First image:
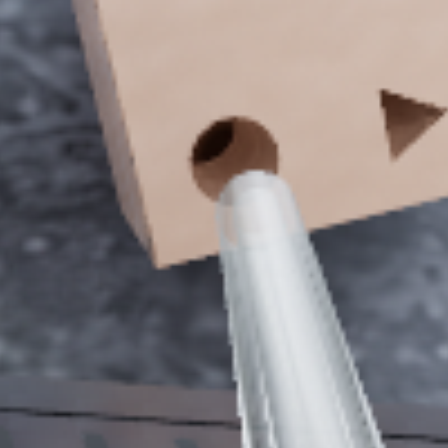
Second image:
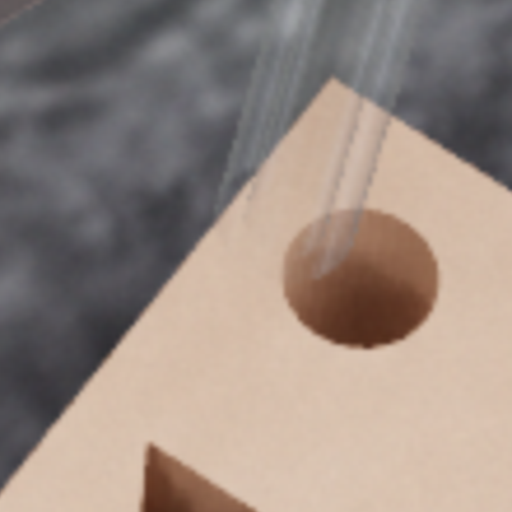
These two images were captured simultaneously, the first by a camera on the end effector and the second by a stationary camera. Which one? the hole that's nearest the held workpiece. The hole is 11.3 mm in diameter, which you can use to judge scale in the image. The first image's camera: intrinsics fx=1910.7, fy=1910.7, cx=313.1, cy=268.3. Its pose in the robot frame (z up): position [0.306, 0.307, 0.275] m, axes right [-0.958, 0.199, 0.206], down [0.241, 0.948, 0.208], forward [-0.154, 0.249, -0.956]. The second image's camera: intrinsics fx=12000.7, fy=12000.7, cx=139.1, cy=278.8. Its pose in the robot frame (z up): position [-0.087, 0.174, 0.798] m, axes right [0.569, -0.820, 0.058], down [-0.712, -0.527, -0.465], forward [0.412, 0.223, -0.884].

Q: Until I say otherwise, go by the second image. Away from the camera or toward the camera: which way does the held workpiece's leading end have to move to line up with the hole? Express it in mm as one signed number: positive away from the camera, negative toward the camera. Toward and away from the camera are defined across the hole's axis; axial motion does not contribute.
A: -1.9
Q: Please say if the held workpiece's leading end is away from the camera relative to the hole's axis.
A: Yes
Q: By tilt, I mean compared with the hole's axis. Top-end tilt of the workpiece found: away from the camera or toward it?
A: The top end is tilted 6° away from the camera.
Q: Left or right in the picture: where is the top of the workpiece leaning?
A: Right
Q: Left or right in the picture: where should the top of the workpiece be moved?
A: Left
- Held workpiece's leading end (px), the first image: (256,211)
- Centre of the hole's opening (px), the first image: (235,161)
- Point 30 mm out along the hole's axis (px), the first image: (280,203)
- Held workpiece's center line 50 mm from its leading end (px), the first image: (279,306)
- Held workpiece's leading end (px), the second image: (284,222)
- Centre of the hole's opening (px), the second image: (360,278)
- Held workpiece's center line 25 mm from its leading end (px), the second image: (342,26)
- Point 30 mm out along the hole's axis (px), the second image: (393,76)
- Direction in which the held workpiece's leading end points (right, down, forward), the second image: [-0.15, 0.54, 0.83]
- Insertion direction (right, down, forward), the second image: [-0.06, 0.46, 0.88]
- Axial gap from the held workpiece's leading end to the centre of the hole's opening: 2.9 mm
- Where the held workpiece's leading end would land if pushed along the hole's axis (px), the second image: (281,241)
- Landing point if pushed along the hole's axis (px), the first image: (252,207)
